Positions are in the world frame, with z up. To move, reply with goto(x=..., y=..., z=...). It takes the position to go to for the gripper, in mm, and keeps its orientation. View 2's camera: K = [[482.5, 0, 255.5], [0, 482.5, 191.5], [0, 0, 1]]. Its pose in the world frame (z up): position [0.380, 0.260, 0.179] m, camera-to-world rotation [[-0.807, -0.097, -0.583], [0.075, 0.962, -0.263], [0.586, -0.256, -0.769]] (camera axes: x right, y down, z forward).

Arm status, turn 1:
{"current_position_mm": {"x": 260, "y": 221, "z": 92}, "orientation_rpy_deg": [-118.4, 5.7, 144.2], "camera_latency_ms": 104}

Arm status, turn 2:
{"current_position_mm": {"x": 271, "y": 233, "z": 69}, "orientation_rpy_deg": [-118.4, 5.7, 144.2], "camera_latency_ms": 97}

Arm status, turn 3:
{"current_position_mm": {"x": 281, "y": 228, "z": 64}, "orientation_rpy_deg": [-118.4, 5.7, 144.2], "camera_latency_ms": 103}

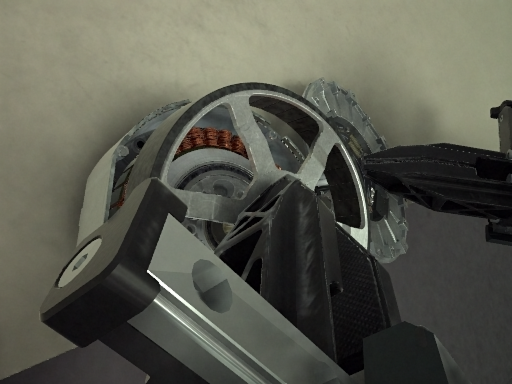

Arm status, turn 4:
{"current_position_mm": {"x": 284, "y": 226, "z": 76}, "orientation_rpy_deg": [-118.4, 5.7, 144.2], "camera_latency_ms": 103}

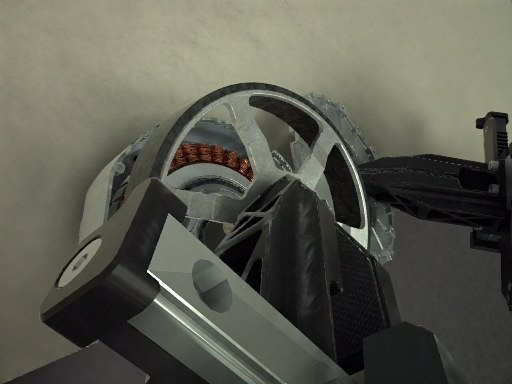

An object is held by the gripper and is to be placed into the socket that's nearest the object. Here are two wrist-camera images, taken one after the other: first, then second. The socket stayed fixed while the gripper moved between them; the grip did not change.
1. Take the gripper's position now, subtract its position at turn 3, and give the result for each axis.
{"x": 3, "y": -2, "z": 12}
